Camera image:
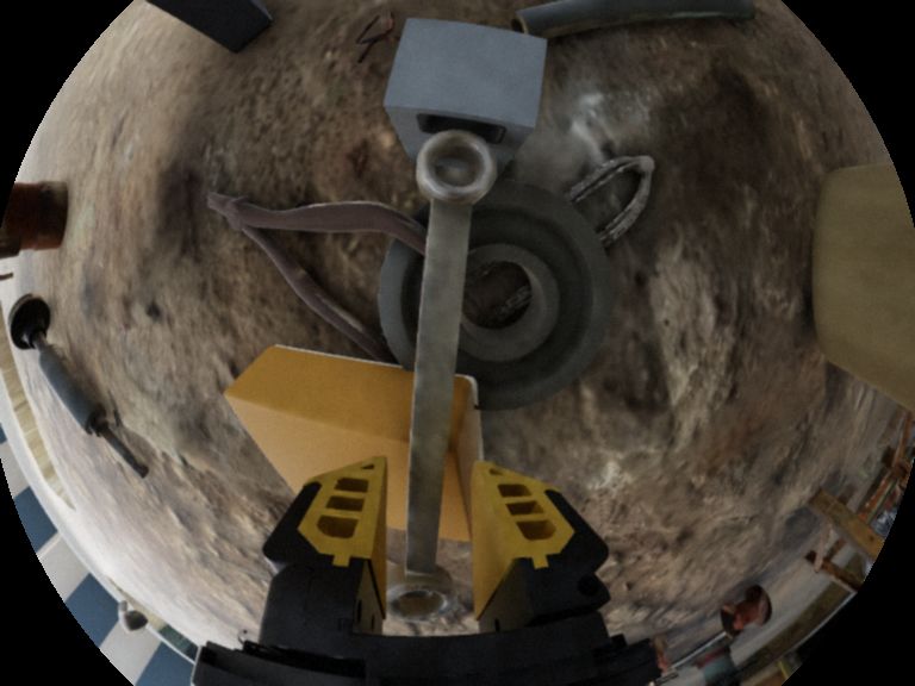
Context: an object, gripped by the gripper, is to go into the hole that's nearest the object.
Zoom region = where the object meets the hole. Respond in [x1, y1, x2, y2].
[280, 0, 610, 330]
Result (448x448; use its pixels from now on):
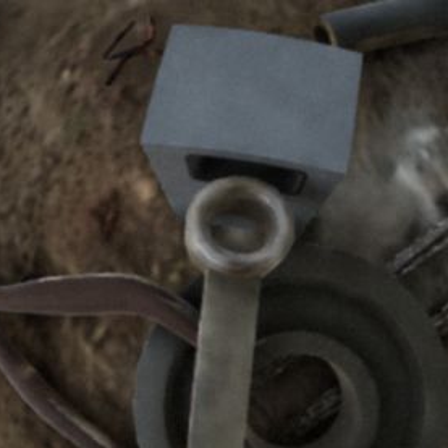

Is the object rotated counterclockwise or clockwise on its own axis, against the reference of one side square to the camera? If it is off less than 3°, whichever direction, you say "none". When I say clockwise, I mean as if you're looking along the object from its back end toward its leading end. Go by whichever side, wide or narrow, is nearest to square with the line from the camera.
clockwise

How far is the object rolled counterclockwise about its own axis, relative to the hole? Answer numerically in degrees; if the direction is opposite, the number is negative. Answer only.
-8

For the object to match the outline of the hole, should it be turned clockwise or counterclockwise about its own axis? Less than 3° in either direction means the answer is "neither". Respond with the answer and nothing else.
counterclockwise

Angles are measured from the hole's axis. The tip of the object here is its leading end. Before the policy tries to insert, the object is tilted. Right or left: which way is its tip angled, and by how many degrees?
Left, 4 degrees

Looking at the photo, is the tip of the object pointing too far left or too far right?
It's pointing too far left.

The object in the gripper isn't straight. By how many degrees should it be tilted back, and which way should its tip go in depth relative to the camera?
8°, tip toward the camera

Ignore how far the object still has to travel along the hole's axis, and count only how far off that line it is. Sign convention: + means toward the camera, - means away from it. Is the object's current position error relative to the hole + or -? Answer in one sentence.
The error is +.

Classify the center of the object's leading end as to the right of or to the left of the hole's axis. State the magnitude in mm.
1 mm left

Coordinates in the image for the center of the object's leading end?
[241, 186]

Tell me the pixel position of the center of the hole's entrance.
[245, 175]

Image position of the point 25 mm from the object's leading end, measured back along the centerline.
[234, 269]

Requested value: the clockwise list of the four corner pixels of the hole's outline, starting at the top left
[189, 154], [304, 172], [294, 194], [195, 179]

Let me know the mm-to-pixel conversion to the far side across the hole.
1.2

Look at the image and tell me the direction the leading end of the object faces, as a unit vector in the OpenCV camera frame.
[0.08, -0.99, -0.15]

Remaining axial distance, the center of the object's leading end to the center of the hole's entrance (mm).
5 mm

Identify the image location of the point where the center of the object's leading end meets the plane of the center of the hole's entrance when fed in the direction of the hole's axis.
[244, 171]
